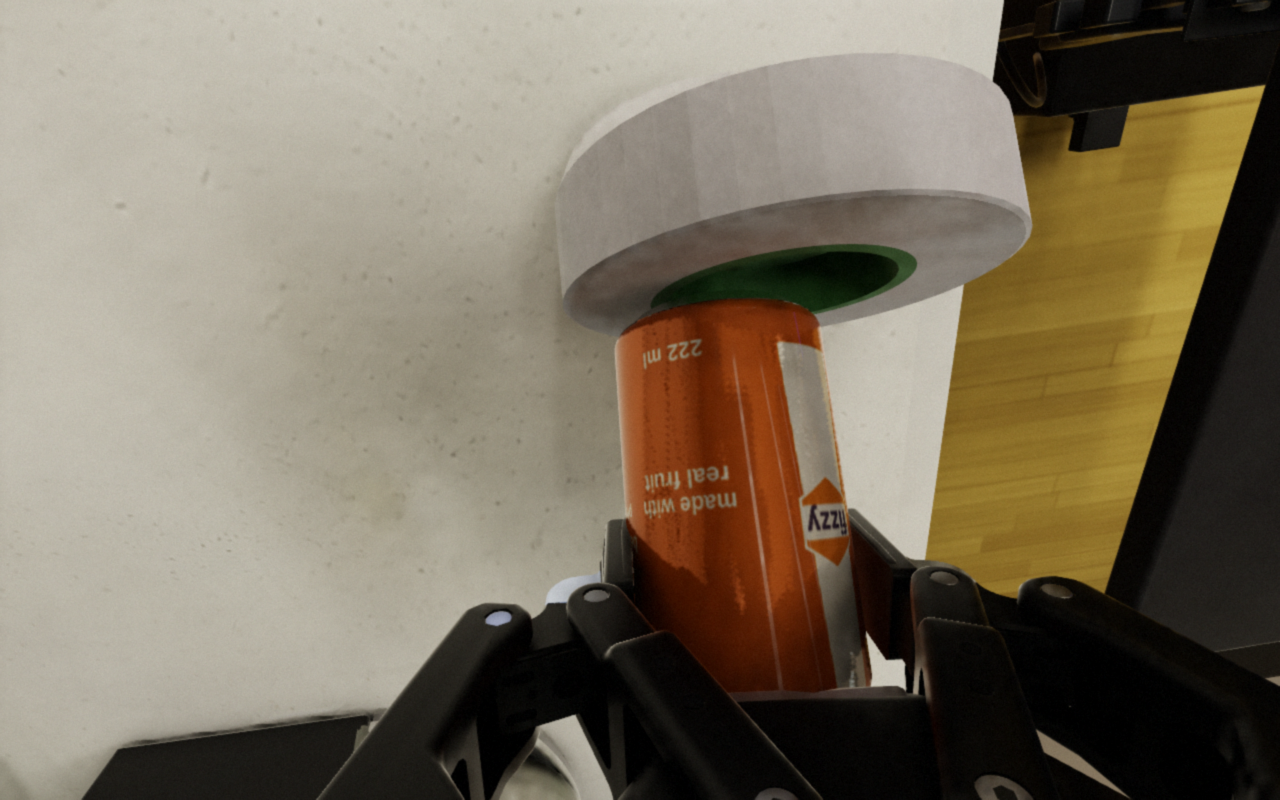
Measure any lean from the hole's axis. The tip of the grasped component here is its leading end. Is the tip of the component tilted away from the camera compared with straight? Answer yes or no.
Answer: yes
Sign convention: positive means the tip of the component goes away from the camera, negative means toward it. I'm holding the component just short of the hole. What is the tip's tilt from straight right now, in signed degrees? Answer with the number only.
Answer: 6
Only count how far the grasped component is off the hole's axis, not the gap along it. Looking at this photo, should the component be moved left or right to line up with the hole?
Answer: It should be moved right.
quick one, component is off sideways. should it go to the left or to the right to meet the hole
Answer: to the right
